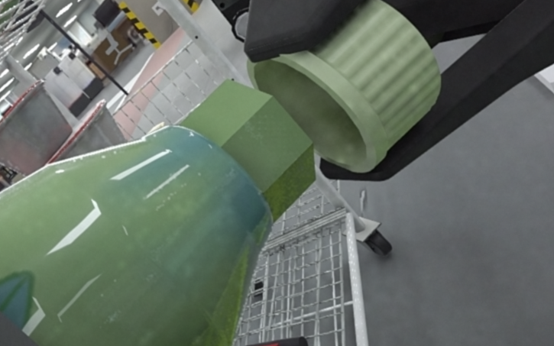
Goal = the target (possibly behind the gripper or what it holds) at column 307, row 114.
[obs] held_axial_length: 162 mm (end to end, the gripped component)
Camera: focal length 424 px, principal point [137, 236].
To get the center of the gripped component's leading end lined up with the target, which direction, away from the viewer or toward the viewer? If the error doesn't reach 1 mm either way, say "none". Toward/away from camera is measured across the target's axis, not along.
Away

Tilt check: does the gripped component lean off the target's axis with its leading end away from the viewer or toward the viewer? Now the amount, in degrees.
Away, 13°

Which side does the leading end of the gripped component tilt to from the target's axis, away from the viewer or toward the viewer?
Away
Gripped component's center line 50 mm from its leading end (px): [75, 320]
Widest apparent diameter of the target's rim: 145 px
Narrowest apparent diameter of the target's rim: 52 px
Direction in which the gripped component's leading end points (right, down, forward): [0.71, -0.70, 0.11]
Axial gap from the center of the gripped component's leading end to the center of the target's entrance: 9.6 mm
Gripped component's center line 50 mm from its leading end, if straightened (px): [87, 313]
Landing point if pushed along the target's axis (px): [296, 99]
